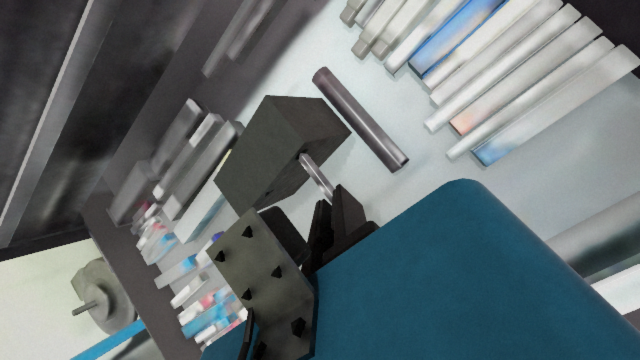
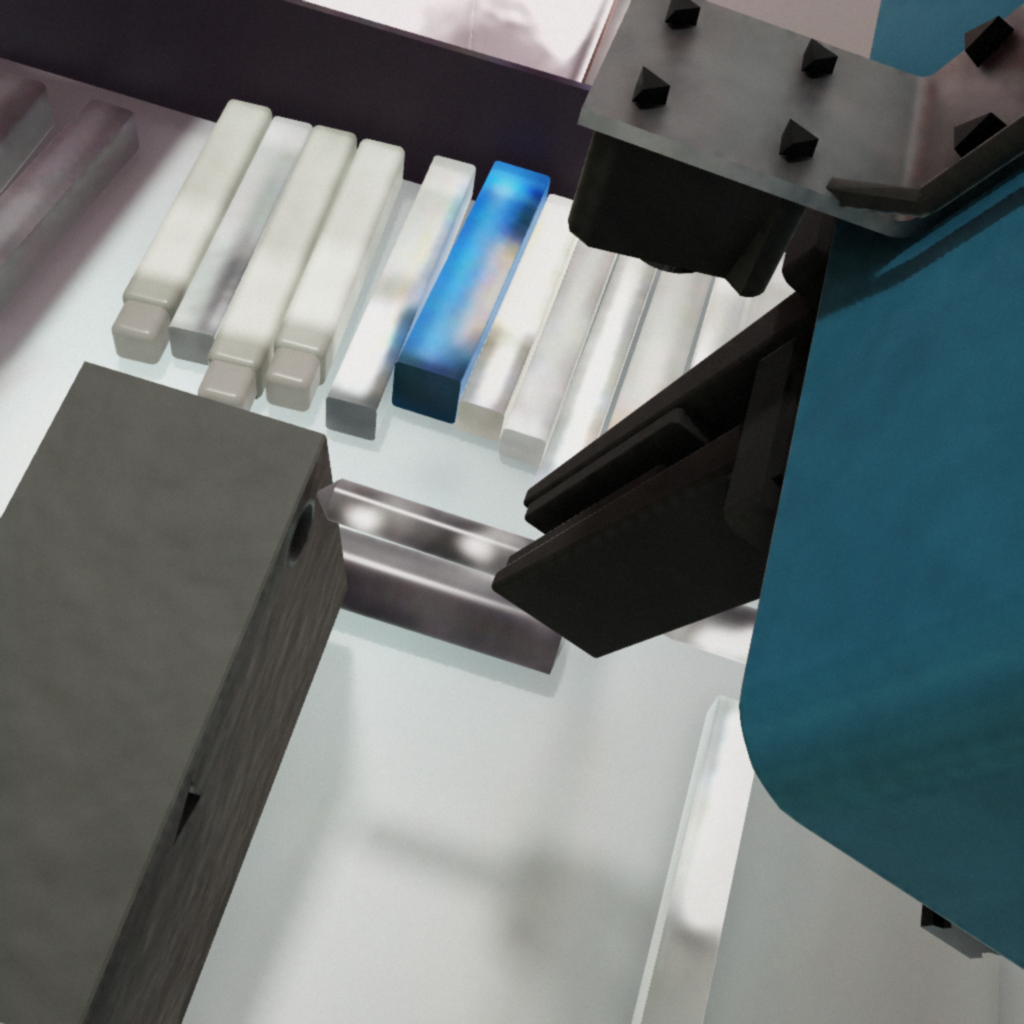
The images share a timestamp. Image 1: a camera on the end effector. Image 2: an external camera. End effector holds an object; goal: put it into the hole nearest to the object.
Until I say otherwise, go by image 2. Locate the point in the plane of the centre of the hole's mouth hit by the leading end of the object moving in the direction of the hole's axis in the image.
(307, 490)
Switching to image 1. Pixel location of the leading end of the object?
(300, 153)
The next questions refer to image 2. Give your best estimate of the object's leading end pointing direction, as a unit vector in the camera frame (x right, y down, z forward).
[-0.95, -0.31, 0.06]
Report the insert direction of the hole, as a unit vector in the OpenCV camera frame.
[-0.96, -0.29, 0.04]
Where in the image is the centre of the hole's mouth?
(301, 533)
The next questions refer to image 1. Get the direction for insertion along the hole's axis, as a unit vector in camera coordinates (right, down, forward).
[-0.62, -0.77, 0.17]
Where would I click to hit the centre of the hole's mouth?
(301, 154)
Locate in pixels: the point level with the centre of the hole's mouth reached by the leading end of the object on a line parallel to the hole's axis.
(298, 151)
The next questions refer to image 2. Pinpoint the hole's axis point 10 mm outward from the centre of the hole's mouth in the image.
(352, 549)
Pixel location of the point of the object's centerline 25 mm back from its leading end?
(449, 536)
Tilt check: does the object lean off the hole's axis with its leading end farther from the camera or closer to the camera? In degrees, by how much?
1 degree farther
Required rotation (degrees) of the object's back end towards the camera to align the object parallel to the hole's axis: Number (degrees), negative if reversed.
-1
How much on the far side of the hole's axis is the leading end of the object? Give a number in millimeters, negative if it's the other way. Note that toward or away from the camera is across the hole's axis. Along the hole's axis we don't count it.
-5.8
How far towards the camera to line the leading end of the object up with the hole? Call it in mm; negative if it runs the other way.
-5.8
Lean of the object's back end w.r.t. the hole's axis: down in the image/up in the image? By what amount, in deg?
1 degree down
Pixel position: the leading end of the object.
(317, 493)
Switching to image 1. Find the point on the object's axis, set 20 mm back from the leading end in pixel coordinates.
(316, 175)
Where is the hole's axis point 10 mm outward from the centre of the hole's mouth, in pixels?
(309, 164)
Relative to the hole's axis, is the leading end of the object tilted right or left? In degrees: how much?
1 degree right
